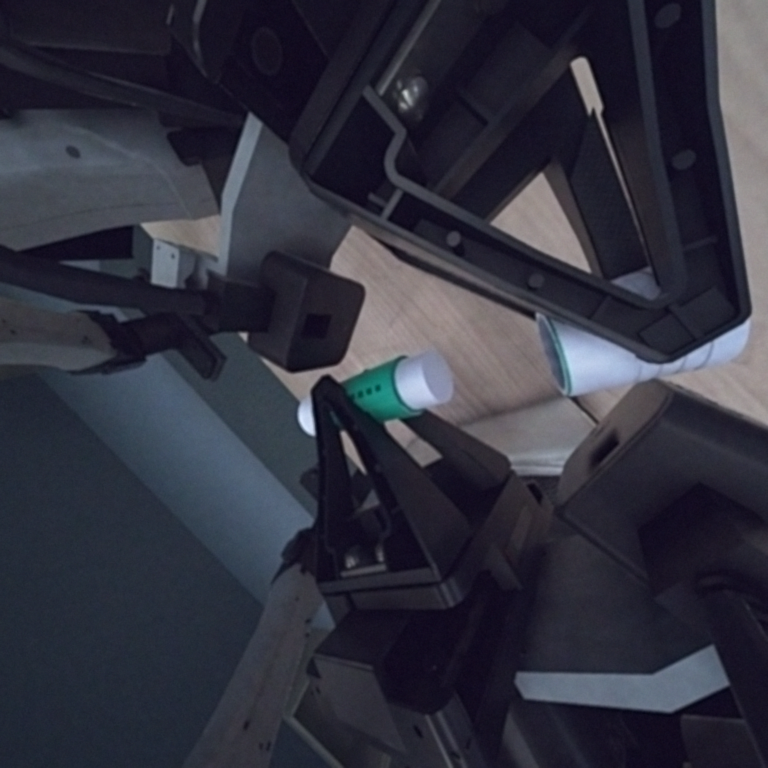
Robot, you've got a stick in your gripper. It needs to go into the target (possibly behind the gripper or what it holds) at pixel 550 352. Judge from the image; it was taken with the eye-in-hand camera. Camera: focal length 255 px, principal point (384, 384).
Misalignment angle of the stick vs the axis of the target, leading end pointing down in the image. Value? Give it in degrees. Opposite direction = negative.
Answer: -1

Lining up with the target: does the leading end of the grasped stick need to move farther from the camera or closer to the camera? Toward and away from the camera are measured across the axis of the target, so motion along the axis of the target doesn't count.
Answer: closer

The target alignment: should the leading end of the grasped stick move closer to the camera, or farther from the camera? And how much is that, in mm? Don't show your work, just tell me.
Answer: closer, 9 mm

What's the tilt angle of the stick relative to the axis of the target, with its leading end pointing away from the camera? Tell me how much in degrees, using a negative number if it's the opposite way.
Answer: -15

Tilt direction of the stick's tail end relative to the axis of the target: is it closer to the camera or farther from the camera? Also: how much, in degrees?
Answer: farther, 15°

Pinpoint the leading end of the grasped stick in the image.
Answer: (438, 375)

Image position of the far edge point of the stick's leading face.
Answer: (450, 371)

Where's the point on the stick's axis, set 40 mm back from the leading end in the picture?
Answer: (364, 399)

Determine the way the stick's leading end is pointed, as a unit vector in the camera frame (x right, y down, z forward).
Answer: [0.72, -0.26, -0.65]

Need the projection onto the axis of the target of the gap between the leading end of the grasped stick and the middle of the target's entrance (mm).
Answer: 33 mm

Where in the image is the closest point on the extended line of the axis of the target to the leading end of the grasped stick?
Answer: (434, 385)

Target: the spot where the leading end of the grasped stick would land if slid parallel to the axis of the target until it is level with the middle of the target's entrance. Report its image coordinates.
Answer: (542, 343)
